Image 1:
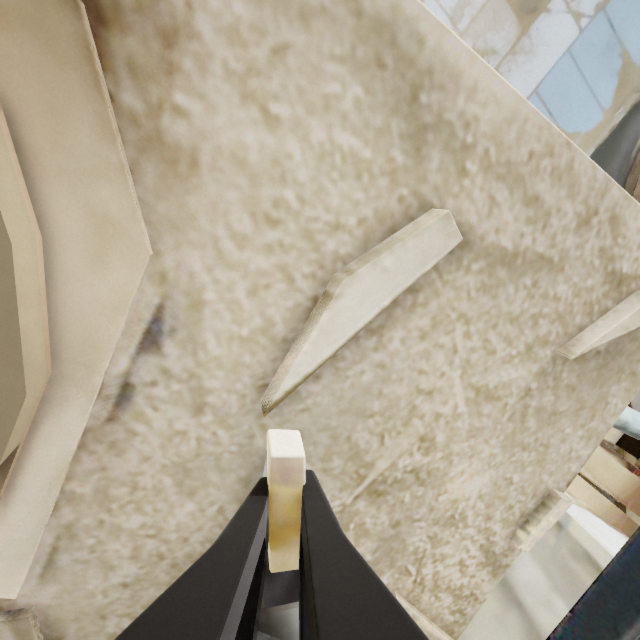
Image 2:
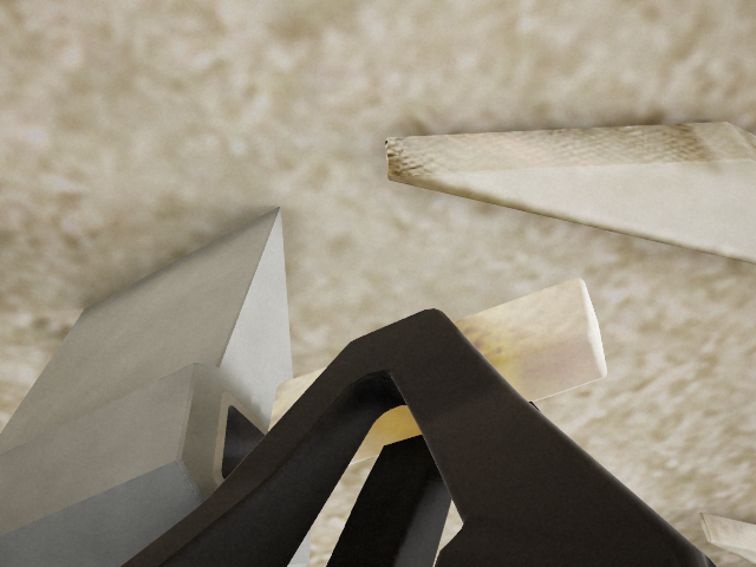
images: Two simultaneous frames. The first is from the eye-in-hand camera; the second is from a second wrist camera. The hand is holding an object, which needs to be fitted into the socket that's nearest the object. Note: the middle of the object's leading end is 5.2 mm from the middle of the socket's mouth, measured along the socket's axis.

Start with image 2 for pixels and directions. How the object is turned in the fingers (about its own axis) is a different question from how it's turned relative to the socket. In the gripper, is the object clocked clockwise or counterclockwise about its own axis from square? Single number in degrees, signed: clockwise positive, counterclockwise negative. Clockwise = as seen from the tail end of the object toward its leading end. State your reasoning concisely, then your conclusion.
Across its leading end, its midline runs from (266, 410) to (311, 453)
Square in the fingers, that would run from (268, 405) to (310, 458)
So it's rolled about 9° counterclockwise
Final answer: -9

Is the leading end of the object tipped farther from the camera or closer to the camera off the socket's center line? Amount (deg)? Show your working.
Leading end at (289, 432)
30 mm back along its center line: (475, 368)
If it were straight, that would be at (475, 353)
The difference has a component of 4.9 px closer to the camera
At about 1.92 px/mm, that's 4.9 / 1.92 = 2.6 mm
Its tail end leans asin(2.6 / 30) = 5° that way, so its leading end points farther from the camera
Final answer: 5 degrees farther

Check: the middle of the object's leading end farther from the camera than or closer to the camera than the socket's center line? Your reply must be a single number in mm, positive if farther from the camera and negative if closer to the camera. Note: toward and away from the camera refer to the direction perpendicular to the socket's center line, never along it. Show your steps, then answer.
Image 2: leading end at (289, 432), socket at (255, 464)
Image 1: leading end at (286, 556), socket at (285, 581)
Let g be the gap along the axis, d the offset away from image 2's camera, and s the offset downward in image 2
s ≈ -2.2 mm
In image 2 it looks 6.2 mm out along the axis: 0.86 g + 0.51 d + 0.01 s = 6.2
In image 1 it looks 0.3 mm across the axis (right is positive): 0.6 d + 0.8 s = 0.3
Solving: g = 5.2 mm, d = 3.4 mm
Final answer: 3.4

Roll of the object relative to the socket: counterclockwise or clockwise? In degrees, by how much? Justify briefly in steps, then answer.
Across its leading end, its midline runs from (266, 410) to (311, 453)
Matched to the socket, that would run from (266, 411) to (311, 452)
So it's rolled about 2° clockwise
Final answer: 2 degrees clockwise

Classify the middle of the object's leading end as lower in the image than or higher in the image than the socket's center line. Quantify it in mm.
2.2 mm higher

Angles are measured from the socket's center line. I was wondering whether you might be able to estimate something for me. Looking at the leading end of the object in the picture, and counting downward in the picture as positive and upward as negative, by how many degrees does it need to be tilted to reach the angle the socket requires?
+3°
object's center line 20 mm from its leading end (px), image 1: (286, 512)
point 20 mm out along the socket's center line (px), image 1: (285, 531)
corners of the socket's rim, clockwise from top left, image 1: (260, 565), (304, 557), (312, 598), (263, 609)
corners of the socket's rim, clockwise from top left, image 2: (229, 402), (286, 454), (281, 527), (219, 476)
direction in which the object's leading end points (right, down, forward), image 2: [-0.85, 0.35, 0.40]
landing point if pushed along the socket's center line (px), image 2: (260, 444)
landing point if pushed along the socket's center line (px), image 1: (286, 568)
